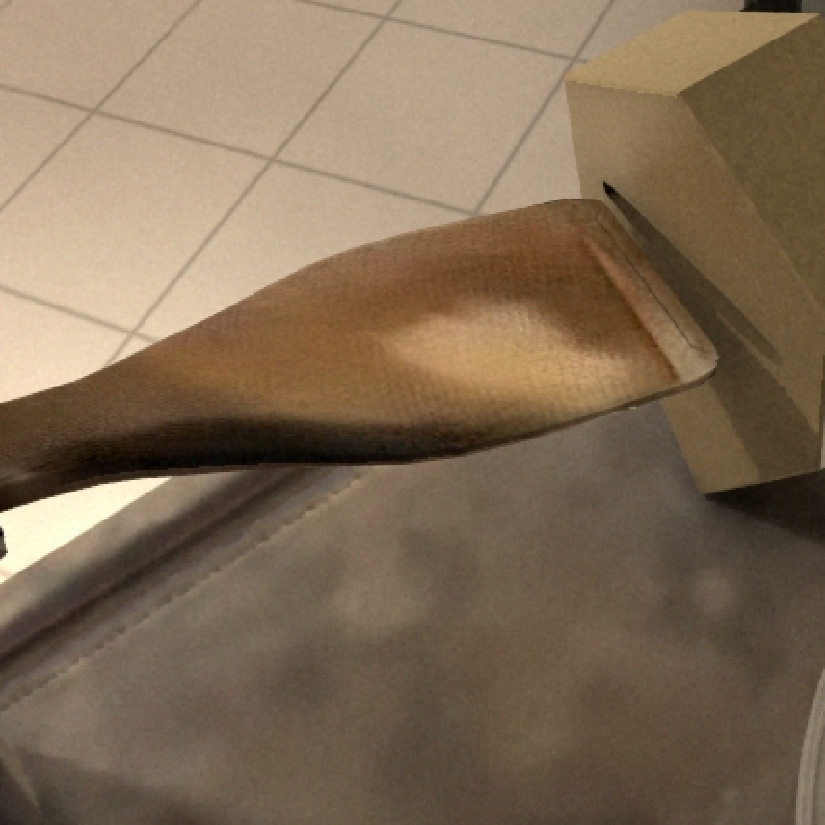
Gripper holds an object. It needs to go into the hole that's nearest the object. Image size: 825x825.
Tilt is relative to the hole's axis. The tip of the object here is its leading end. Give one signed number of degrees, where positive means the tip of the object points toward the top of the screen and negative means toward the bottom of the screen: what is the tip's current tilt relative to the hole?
-14
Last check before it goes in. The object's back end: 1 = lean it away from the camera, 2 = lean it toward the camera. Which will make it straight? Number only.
1
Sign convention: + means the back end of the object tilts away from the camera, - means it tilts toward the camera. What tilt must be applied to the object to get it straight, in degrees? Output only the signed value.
+9
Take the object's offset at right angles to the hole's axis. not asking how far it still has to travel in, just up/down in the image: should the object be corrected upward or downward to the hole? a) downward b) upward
a
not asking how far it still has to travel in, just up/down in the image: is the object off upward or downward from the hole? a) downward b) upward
b
